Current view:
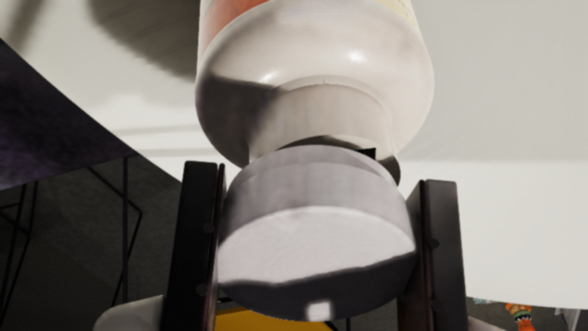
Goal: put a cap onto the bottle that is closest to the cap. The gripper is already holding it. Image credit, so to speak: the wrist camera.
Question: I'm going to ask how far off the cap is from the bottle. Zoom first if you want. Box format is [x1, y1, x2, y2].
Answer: [190, 1, 520, 331]
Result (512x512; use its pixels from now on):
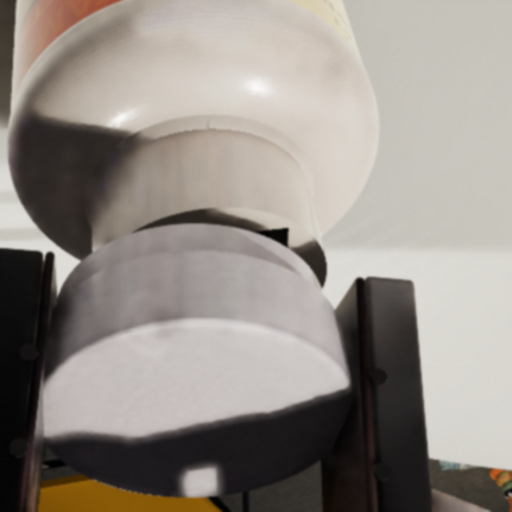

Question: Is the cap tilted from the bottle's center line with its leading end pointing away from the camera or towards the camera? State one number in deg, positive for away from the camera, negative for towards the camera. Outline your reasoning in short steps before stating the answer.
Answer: If it were straight, the cap would be seen about 55° from end-on
It's seen about 51° from end-on
Its rear end leans 55 - 51 = 4° towards the camera, so its leading end points away from the camera
Answer: 4

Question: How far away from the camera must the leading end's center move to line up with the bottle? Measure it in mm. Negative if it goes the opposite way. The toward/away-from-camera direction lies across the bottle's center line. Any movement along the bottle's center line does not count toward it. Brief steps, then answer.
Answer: Leading end at (189, 318), bottle at (210, 285)
Gap along the axis ≈ 3.7 mm
Pushed straight on, it lands at (187, 296)
Its miss has a component of 8.0 px away from the camera
Scale that way ≈ 4.3 px/mm
Offset = 8.0 / 4.3 = 1.9 mm
Answer: -1.9

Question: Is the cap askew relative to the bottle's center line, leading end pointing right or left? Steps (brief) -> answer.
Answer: Leading end at (189, 318)
10 mm back along its center line: (192, 378)
If it were straight, that would be at (196, 381)
The difference has a component of 3.9 px left
At about 7.78 px/mm, that's 3.9 / 7.78 = 0.5 mm
Its rear end leans asin(0.5 / 10) = 3° that way, so its leading end points right
Answer: right

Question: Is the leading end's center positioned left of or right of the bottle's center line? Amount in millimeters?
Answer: left, 3.3 mm

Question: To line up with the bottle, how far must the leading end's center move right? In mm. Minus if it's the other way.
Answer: 3.3

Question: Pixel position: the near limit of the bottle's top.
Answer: (202, 207)

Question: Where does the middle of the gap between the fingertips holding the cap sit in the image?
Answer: (198, 286)

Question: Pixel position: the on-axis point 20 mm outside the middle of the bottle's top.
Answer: (227, 415)

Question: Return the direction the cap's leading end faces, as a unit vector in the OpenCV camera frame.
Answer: [-0.01, -0.73, 0.68]

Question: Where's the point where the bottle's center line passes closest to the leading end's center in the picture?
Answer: (213, 307)
